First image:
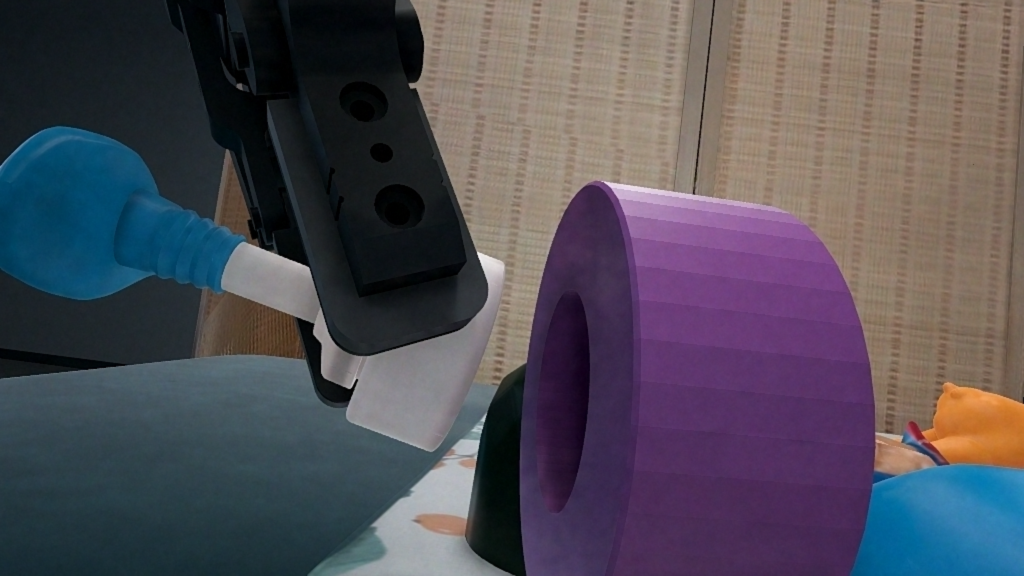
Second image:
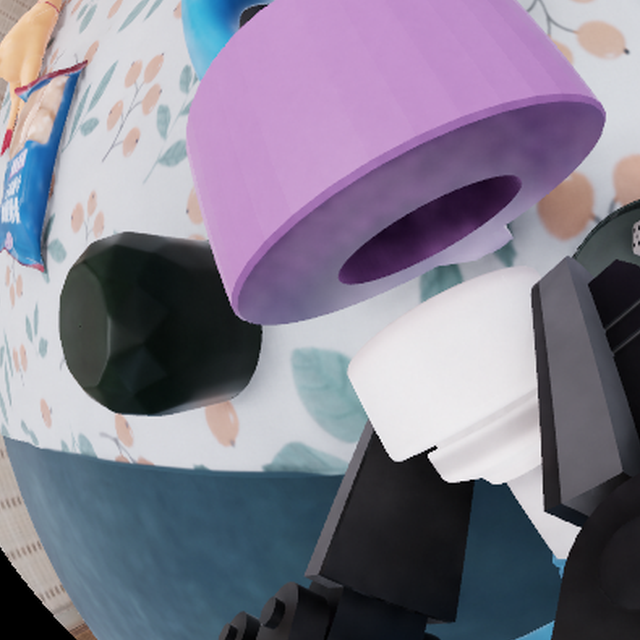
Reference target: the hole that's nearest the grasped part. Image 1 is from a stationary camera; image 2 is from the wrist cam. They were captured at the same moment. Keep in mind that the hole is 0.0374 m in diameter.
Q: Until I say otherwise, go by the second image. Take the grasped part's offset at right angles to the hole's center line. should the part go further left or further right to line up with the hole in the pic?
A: further right
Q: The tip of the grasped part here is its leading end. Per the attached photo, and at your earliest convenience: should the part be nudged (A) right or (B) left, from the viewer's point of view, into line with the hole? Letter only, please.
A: A
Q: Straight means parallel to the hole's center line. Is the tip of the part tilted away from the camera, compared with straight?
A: Yes
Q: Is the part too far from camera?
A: No
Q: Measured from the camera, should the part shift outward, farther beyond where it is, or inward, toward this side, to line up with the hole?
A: Outward
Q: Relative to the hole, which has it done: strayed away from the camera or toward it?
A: toward
